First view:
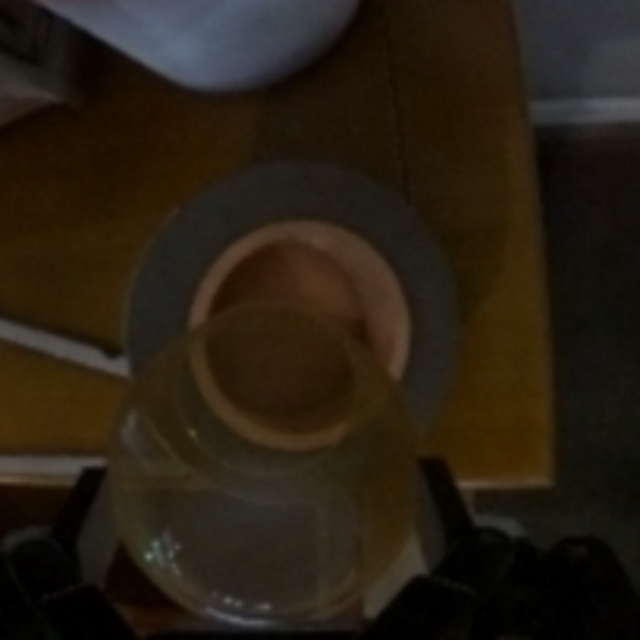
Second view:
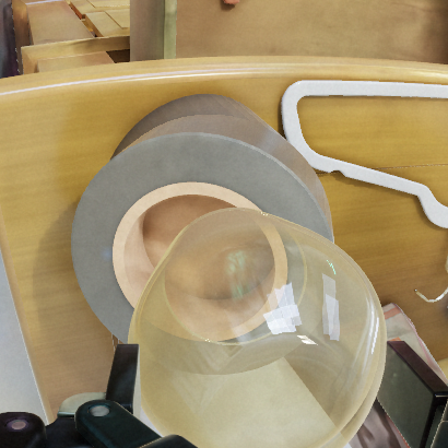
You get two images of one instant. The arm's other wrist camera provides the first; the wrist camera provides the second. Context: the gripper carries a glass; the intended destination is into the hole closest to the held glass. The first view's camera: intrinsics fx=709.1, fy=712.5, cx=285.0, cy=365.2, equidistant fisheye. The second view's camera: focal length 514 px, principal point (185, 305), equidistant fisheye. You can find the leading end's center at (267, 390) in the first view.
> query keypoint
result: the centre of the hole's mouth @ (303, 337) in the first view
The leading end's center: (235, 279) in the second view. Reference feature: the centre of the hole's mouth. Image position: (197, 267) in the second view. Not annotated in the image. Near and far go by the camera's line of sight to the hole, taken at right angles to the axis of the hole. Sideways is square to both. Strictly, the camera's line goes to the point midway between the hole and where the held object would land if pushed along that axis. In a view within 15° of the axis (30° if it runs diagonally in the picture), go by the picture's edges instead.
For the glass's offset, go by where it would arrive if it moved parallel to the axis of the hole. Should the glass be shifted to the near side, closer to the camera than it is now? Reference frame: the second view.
No
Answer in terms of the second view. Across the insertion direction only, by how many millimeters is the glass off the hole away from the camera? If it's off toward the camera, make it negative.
-20 mm
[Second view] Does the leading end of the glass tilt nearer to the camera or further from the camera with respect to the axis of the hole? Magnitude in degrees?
12.0 degrees further
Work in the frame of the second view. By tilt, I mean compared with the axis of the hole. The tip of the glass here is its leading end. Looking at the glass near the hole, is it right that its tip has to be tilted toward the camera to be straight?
Yes
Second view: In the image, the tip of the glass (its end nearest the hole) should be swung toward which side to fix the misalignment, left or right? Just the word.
right
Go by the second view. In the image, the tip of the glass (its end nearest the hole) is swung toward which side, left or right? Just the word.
left
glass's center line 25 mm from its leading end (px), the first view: (266, 415)
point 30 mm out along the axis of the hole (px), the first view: (324, 344)
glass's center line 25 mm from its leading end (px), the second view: (242, 300)
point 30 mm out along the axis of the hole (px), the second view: (186, 295)
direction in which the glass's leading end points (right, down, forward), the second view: [-0.03, -0.40, 0.92]
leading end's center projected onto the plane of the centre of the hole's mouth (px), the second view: (243, 248)
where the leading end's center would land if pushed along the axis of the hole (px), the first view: (249, 376)
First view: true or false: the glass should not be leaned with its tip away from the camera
true
